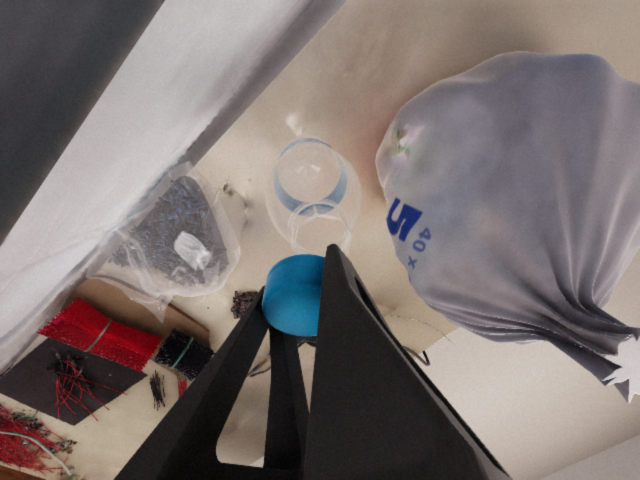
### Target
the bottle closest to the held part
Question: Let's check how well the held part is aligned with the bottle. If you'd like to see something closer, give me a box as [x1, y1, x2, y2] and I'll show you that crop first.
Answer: [250, 170, 410, 330]
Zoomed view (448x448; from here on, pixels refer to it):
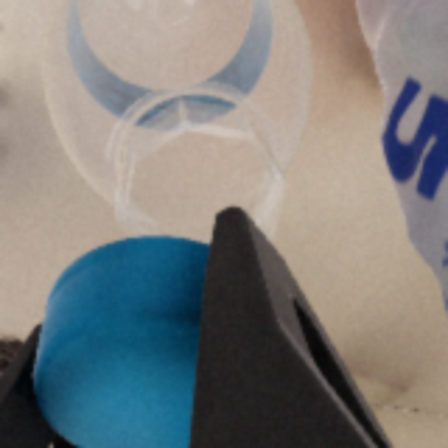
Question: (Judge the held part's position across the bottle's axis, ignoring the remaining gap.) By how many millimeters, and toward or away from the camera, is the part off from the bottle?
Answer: 11.9 mm away from the camera.
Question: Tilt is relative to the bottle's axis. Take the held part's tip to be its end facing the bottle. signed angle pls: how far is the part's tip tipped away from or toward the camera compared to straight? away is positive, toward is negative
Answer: -11°
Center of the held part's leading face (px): (159, 319)
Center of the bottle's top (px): (201, 202)
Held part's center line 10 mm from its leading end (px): (156, 373)
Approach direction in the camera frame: [-0.07, -0.43, 0.90]
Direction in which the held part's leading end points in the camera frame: [-0.01, -0.60, 0.80]
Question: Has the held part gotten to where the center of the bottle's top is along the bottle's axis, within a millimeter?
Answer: No
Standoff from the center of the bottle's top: 12.7 mm
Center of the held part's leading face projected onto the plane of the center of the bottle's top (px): (157, 273)
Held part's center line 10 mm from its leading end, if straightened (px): (161, 362)
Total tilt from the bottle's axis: 12°
